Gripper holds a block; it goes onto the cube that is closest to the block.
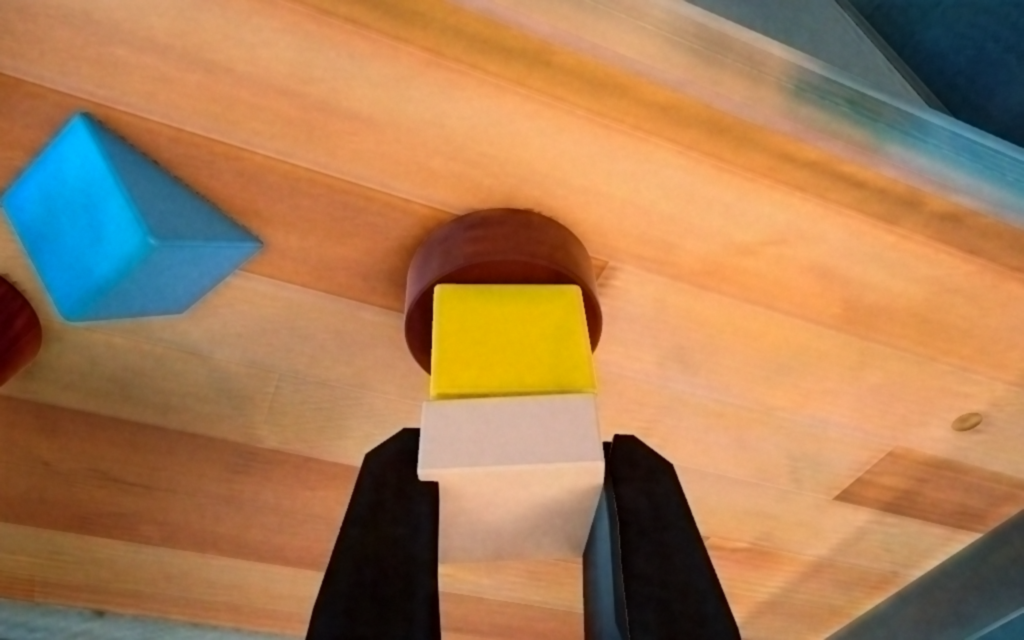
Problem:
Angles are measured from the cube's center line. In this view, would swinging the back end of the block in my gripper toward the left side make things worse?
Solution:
Yes
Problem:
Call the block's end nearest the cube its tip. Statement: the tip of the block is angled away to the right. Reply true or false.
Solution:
true
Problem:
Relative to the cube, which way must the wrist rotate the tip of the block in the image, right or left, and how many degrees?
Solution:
Left, 2 degrees
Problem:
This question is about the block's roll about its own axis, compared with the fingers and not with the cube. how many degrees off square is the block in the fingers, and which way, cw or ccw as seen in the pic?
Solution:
8° ccw
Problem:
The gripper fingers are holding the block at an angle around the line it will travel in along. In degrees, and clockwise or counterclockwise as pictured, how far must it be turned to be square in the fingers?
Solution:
8 degrees, clockwise
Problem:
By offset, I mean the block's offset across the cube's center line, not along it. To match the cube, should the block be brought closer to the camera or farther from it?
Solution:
Farther
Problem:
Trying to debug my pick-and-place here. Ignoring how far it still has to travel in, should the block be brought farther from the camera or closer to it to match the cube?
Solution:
Farther
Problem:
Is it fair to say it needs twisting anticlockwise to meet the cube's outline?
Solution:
No
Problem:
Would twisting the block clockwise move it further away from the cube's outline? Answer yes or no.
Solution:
No
